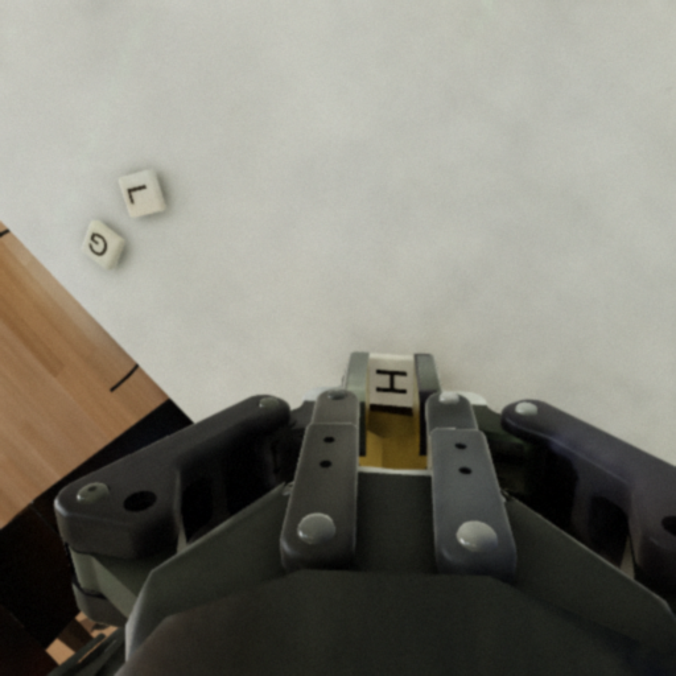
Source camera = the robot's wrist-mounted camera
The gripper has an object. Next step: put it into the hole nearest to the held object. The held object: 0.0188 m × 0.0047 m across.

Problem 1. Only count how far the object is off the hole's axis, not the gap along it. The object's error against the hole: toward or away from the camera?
Away
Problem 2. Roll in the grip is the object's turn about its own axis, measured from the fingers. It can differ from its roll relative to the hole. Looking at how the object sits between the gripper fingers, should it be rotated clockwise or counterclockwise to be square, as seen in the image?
Counterclockwise
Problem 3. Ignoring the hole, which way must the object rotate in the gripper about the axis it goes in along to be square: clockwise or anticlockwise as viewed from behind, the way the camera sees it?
anticlockwise
